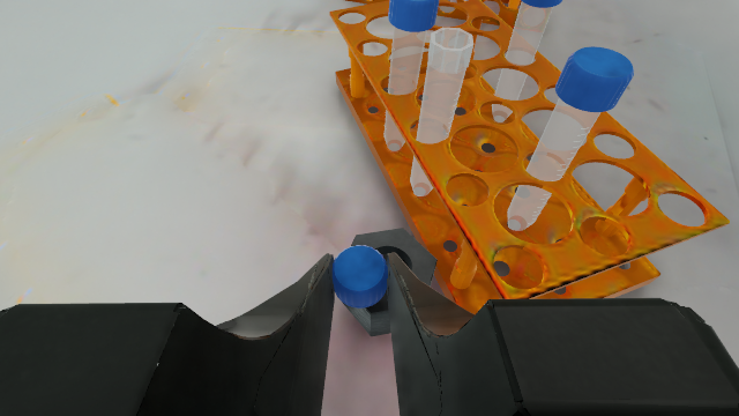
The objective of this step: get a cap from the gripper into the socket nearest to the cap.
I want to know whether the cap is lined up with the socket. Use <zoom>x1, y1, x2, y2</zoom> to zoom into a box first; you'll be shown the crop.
<zoom>280, 190, 450, 360</zoom>
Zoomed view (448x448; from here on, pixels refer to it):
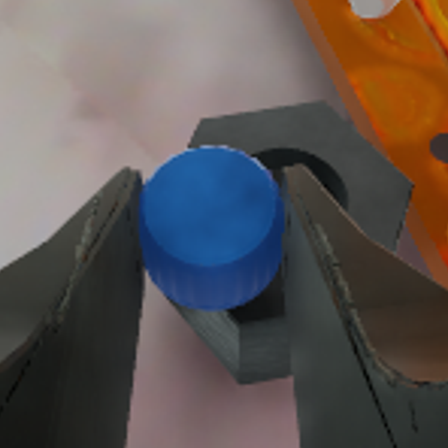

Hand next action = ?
Shift the cap 11.6 mm right and 14.3 mm away from the camera. Then guide it straight in.

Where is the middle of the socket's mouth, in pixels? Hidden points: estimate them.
[284, 203]

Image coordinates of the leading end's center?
[212, 242]

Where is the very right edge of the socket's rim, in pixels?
[349, 203]

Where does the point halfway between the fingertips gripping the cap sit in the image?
[209, 157]

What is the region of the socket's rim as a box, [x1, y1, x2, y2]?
[219, 147, 349, 264]

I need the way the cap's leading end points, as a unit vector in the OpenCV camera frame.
[0.01, 0.59, 0.80]

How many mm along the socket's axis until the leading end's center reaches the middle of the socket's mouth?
14.6 mm

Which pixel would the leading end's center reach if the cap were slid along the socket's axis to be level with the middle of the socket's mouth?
[215, 282]

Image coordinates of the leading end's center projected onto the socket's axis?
[286, 160]

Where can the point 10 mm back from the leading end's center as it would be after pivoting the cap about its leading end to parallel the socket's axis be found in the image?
[210, 212]
